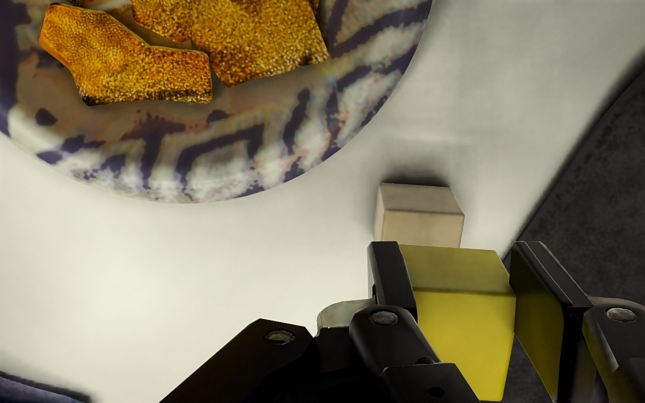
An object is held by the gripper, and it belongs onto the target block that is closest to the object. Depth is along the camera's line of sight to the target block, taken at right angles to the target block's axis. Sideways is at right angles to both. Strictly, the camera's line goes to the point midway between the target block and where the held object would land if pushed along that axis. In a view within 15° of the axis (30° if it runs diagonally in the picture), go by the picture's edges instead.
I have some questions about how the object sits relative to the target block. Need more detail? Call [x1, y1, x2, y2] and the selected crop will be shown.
[270, 133, 540, 403]
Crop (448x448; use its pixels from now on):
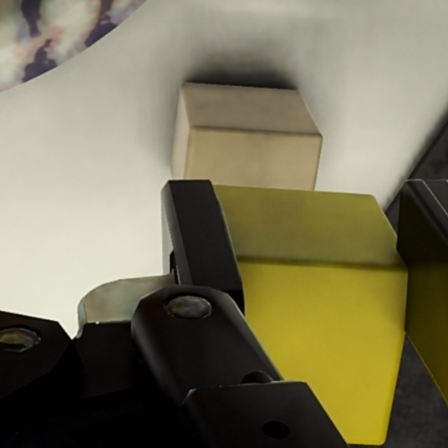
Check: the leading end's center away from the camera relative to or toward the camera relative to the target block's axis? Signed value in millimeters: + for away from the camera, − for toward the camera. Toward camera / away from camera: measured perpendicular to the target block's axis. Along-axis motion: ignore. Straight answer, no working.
-3.4
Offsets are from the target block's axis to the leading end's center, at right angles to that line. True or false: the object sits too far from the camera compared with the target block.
False
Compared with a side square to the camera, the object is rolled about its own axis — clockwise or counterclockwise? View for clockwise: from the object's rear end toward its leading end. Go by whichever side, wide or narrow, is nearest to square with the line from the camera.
clockwise
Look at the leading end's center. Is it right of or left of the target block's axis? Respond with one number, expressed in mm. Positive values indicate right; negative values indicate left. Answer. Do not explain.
-1.9
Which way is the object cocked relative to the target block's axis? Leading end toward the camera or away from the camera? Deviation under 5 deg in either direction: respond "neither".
neither
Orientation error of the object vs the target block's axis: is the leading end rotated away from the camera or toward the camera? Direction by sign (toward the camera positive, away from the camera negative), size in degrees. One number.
-1
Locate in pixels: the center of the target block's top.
[250, 181]
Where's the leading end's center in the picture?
[273, 268]
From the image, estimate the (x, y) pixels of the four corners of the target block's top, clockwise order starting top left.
[189, 126], [325, 135], [309, 235], [177, 227]
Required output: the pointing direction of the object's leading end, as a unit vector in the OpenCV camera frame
[-0.02, -0.31, 0.95]
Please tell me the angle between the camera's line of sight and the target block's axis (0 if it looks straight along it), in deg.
25 deg
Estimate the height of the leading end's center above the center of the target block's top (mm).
42.8 mm
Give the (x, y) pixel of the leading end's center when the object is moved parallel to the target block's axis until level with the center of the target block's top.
[235, 170]
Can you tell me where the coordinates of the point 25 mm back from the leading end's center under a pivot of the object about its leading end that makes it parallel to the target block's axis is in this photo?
[303, 346]
